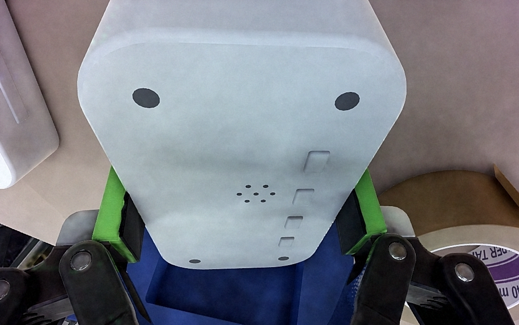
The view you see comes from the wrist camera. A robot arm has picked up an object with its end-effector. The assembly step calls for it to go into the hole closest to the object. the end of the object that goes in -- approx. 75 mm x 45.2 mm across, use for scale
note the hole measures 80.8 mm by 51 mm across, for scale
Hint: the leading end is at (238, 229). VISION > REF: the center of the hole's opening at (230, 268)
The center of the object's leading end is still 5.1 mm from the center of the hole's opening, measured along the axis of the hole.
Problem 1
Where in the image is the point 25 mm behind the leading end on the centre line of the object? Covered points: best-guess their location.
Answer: (239, 209)
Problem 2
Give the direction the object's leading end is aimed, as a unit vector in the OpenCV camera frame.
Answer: [-0.07, 0.59, 0.81]
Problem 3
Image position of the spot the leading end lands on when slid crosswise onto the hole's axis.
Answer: (231, 267)
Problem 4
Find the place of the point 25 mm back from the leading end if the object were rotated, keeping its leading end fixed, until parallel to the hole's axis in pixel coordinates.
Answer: (240, 215)
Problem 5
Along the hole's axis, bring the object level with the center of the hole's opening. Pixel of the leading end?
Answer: (238, 232)
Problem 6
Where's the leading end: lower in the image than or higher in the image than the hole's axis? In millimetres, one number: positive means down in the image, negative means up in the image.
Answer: -20.9
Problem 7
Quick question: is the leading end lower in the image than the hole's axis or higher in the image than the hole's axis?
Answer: Higher
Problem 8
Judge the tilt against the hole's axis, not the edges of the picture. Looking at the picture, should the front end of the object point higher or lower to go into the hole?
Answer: higher
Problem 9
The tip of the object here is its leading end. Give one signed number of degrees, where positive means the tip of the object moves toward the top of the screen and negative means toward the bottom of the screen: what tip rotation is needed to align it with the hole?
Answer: 7
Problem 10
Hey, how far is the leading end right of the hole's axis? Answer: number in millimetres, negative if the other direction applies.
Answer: 3.4
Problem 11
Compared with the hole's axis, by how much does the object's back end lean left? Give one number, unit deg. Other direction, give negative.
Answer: 1
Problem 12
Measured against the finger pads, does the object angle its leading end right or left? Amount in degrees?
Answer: 0°
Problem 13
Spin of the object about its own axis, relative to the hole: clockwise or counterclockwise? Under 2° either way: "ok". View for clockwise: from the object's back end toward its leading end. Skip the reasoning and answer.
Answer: Counterclockwise
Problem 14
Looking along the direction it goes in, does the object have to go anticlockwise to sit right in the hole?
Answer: No
